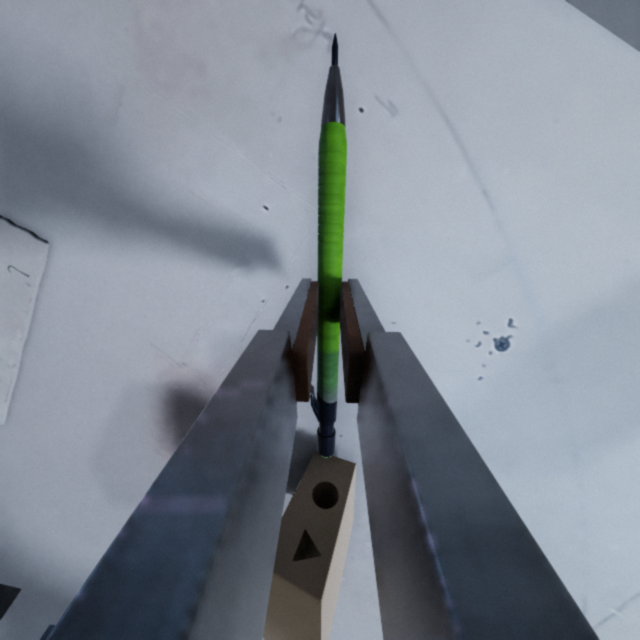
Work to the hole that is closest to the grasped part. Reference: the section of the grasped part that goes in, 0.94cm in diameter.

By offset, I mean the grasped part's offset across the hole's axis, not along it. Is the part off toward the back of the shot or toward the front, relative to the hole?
Toward the back
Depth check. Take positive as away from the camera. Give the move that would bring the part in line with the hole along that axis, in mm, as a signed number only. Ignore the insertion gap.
-5.7
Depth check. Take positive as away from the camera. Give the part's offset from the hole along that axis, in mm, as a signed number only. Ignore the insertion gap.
+5.7
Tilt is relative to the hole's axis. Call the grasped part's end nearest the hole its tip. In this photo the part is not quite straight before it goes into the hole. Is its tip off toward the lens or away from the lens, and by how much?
Away from the lens, 6°
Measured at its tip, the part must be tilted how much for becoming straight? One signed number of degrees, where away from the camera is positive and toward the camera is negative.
-6°
